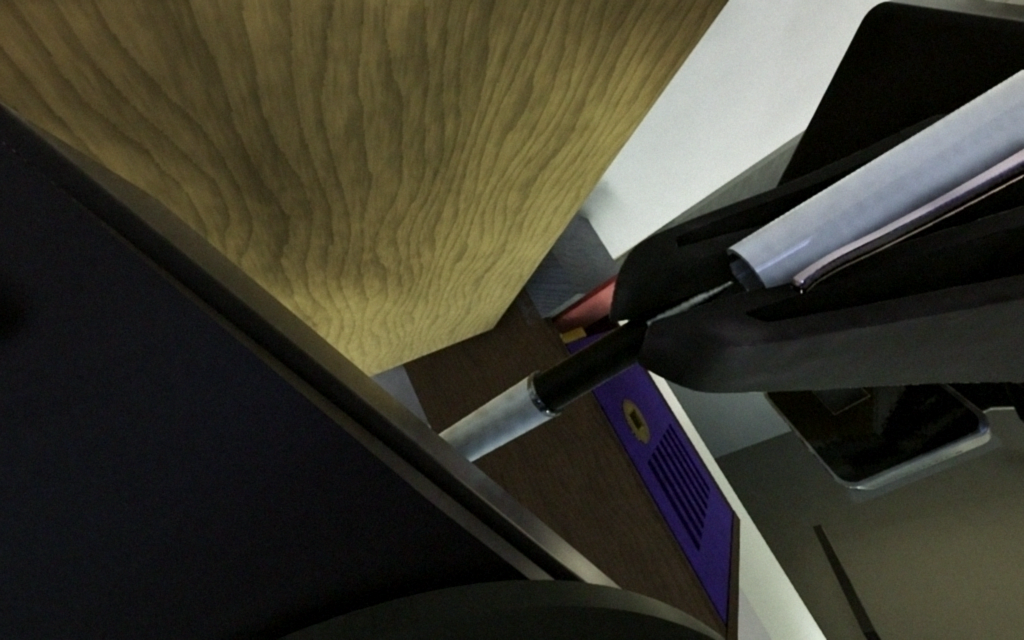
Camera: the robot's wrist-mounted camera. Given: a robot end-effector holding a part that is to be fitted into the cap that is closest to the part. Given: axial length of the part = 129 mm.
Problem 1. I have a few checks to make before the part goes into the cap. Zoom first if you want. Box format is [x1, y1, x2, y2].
[560, 170, 830, 440]
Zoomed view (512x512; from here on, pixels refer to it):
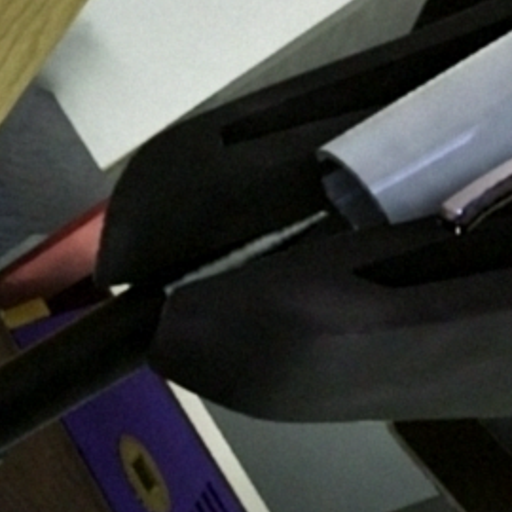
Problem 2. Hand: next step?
Tilt the part's tail end 15° closer to the camera, pivoting on its leading end. Then push it straight in.
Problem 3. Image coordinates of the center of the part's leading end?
(328, 212)
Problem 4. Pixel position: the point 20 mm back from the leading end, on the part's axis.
(110, 342)
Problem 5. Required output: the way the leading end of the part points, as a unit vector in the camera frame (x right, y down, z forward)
[0.69, -0.53, -0.49]
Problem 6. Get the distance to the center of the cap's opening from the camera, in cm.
6.3 cm
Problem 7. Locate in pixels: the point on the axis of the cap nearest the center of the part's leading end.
(325, 213)
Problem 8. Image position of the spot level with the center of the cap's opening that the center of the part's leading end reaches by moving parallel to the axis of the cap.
(354, 197)
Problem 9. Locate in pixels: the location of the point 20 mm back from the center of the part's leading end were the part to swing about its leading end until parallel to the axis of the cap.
(97, 346)
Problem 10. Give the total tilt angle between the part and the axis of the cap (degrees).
15
